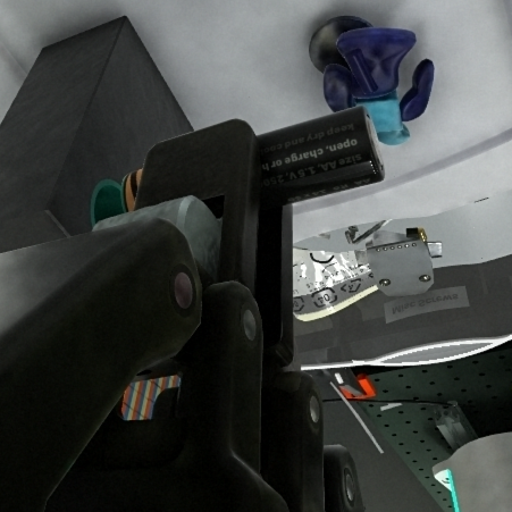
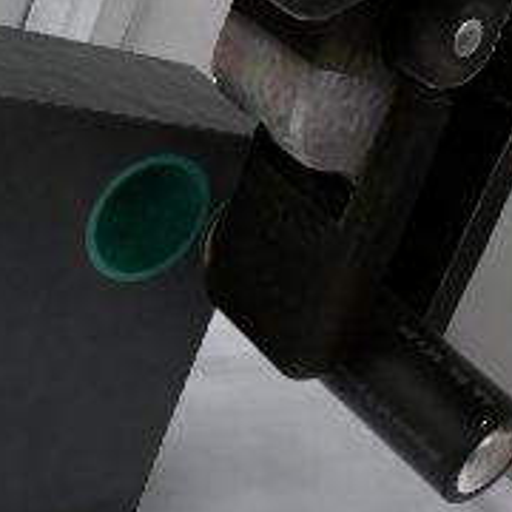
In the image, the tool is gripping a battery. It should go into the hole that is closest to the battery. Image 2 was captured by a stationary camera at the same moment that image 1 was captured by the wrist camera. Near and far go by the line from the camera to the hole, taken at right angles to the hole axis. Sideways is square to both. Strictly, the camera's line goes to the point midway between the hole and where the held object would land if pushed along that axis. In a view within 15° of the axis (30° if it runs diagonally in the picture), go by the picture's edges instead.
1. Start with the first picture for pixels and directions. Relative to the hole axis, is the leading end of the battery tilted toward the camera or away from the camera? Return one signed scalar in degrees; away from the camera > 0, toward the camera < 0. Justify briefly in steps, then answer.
Leading end at [131, 207]
50 mm back along its center line: [372, 142]
If it were straight, that would be at [372, 144]
The difference has a component of 0.5 px away from the camera
At about 0.73 px/mm, that's 0.5 / 0.73 = 0.7 mm
Its tail end leans asin(0.7 / 50) = 1° that way, so its leading end points toward the camera
=> -1

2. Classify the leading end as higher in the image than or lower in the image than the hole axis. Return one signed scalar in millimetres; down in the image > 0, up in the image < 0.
-2.5

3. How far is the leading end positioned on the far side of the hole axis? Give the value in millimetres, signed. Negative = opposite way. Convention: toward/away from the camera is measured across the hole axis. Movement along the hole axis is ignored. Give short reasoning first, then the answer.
The first picture: leading end at [131, 207], hole at [116, 223]
The second picture: leading end at [235, 226], hole at [149, 219]
Let g be the gap along the axis, d the offset away from the first picture's camera, and s the offset downward in the first picture
s ≈ -2.5 mm
In the first picture it looks 3.8 mm out along the axis: 0.87 g + 0.5 d = 3.8
In the second picture it looks -7.8 mm across the axis (down is positive): 0.99 d - 0.15 s = -7.8
Solving: g = 9.1 mm, d = -8.3 mm
=> -8.3
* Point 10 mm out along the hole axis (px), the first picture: [155, 213]
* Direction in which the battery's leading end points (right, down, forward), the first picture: [-0.90, 0.25, 0.37]
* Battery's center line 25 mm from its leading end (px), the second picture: [347, 330]
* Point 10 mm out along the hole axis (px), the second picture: [186, 257]
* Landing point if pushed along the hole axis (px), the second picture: [200, 193]
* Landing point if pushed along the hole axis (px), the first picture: [94, 217]

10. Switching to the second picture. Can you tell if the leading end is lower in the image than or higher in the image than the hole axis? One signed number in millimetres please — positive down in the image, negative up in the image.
-7.7
